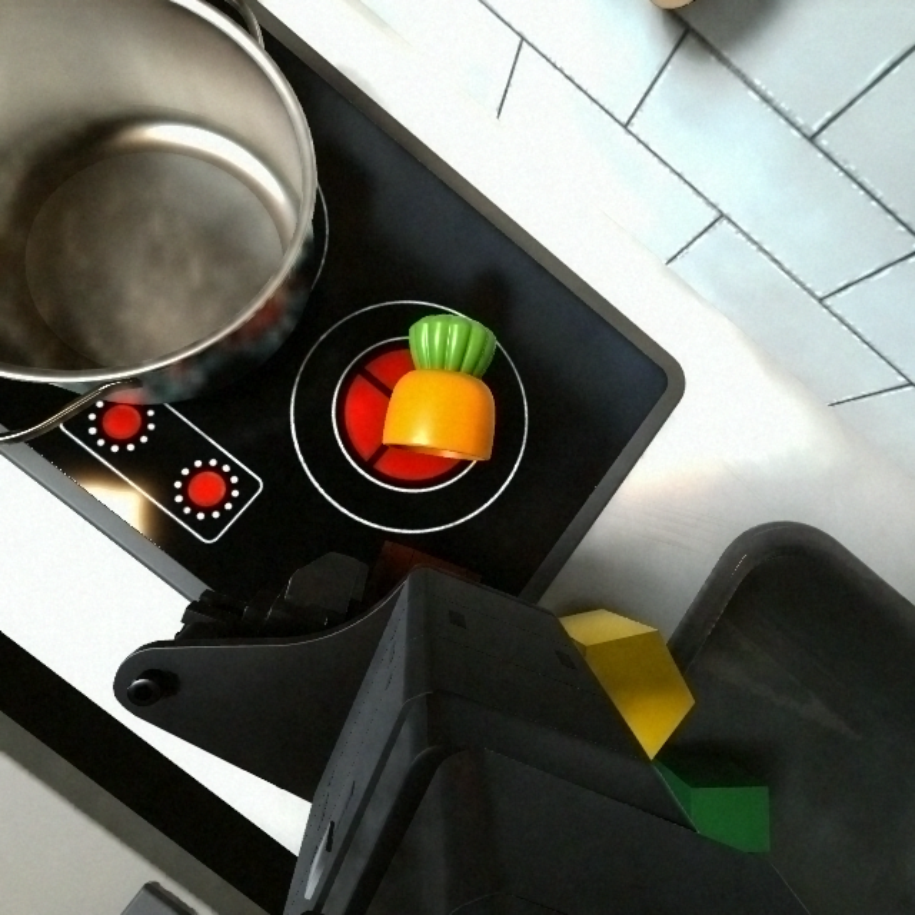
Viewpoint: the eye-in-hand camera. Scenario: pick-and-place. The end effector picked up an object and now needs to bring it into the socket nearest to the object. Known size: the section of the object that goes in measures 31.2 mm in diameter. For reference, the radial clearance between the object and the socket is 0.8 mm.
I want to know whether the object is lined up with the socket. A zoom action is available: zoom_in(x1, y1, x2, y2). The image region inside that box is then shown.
zoom_in(350, 340, 610, 600)
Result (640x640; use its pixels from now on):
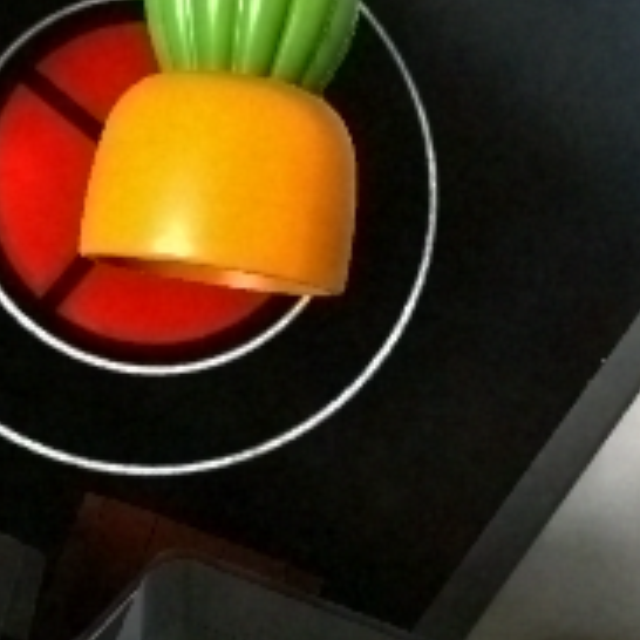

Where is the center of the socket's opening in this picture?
[211, 275]

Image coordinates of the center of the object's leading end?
[206, 534]

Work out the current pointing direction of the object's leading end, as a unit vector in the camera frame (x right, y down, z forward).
[0.35, -0.91, 0.24]

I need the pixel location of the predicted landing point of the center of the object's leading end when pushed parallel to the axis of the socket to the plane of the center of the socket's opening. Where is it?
[245, 273]

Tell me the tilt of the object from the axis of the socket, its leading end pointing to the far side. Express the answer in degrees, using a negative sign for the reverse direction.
10

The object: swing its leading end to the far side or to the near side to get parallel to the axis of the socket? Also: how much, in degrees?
10° to the near side

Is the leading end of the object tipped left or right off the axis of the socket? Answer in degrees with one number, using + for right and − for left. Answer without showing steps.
13

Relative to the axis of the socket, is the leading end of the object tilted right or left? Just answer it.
Right
